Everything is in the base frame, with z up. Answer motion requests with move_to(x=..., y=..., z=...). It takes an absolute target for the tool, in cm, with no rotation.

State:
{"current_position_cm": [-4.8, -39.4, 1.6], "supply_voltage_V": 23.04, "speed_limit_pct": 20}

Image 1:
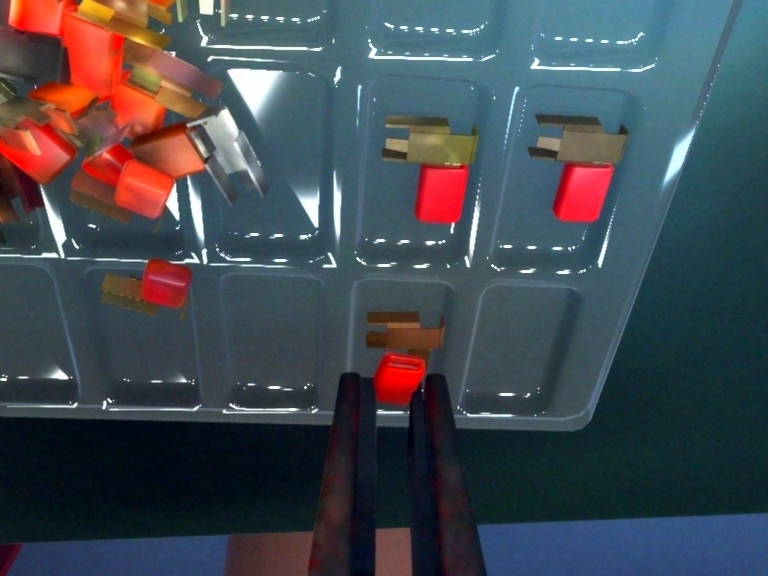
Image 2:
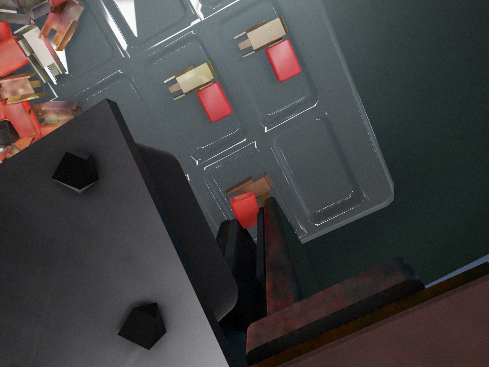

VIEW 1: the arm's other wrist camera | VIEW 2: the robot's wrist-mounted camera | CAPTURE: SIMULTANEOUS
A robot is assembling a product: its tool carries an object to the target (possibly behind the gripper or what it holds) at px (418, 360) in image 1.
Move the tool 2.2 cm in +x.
move_to(x=-2.6, y=-39.4, z=1.6)
